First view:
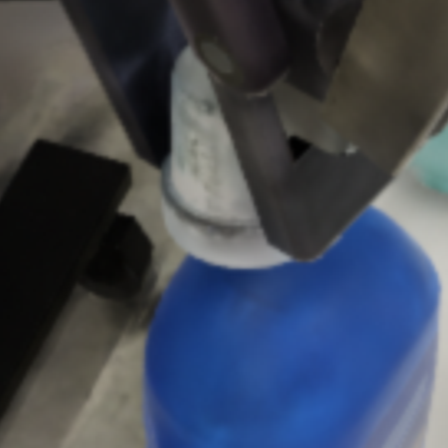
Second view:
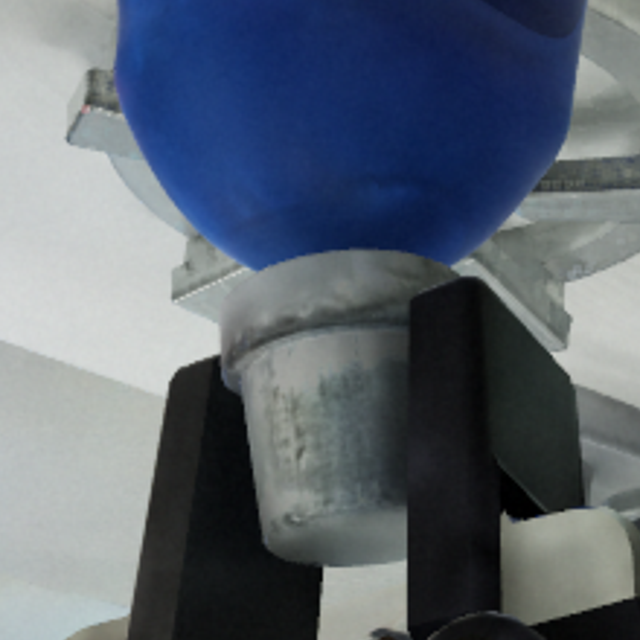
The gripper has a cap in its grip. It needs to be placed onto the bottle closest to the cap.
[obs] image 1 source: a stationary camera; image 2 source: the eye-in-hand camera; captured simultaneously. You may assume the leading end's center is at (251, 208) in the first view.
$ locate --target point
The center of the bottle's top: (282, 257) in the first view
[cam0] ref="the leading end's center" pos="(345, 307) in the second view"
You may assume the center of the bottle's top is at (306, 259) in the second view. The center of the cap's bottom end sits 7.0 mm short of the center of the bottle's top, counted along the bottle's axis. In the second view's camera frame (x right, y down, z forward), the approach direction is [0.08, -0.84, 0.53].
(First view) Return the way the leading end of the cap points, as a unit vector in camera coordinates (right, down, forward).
[0.12, 0.63, 0.77]
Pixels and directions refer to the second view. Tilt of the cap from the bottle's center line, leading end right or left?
Left
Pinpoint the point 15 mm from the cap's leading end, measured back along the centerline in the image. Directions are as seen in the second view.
(357, 447)
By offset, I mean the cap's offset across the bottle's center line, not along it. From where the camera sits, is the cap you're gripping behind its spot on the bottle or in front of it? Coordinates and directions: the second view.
In front
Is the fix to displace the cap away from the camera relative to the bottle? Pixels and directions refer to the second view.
Yes
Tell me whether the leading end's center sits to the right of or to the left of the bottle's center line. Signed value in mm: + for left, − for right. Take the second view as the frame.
-4.4
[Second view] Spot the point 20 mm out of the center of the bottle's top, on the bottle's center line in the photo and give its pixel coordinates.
(288, 437)
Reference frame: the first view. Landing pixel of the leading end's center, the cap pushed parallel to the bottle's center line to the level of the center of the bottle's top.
(251, 238)
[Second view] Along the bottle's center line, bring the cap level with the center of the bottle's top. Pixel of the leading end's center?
(350, 246)
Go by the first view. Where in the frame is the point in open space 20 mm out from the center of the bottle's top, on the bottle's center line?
(284, 165)
